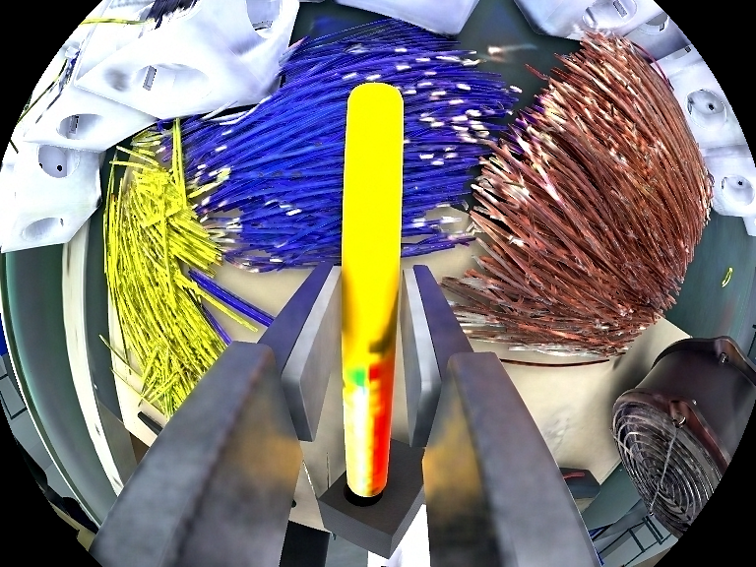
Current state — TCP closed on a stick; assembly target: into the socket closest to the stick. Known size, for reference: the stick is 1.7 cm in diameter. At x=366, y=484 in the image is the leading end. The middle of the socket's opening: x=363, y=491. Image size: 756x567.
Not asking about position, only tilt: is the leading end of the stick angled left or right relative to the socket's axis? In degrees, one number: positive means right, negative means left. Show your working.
Leading end at x=366, y=484
50 mm back along its center line: x=367, y=396
If it were straight, that would be at x=366, y=397
The difference has a component of 1.7 px right
At about 2.93 px/mm, that's 1.7 / 2.93 = 0.6 mm
Its rear end leans asin(0.6 / 50) = 1° that way, so its leading end points left
Final answer: -1

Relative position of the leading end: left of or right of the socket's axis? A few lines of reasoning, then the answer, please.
Leading end at x=366, y=484, socket at x=363, y=491
Gap along the axis ≈ 9.1 mm
Pushed straight in, it lands at x=366, y=494
Its miss has a component of 3.7 px right
Scale that way ≈ 2.17 px/mm
Offset = 3.7 / 2.17 = 1.7 mm
Final answer: right

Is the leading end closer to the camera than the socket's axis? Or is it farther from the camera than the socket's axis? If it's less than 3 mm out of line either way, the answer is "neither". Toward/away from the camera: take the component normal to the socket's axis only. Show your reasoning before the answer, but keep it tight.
Leading end at x=366, y=484, socket at x=363, y=491
Gap along the axis ≈ 9.1 mm
Pushed straight in, it lands at x=366, y=494
Its miss has a component of 3.6 px closer to the camera
Scale that way ≈ 1.62 px/mm
Offset = 3.6 / 1.62 = 2.2 mm
Final answer: neither

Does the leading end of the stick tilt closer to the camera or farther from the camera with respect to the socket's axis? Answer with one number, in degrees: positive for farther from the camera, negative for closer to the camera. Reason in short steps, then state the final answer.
Leading end at x=366, y=484
50 mm back along its center line: x=367, y=396
If it were straight, that would be at x=366, y=397
The difference has a component of 1.6 px farther from the camera
At about 1.65 px/mm, that's 1.6 / 1.65 = 1.0 mm
Its rear end leans asin(1.0 / 50) = 1° that way, so its leading end points closer to the camera
Final answer: -1
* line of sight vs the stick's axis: 38°
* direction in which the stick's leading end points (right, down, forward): [-0.03, 0.98, 0.18]
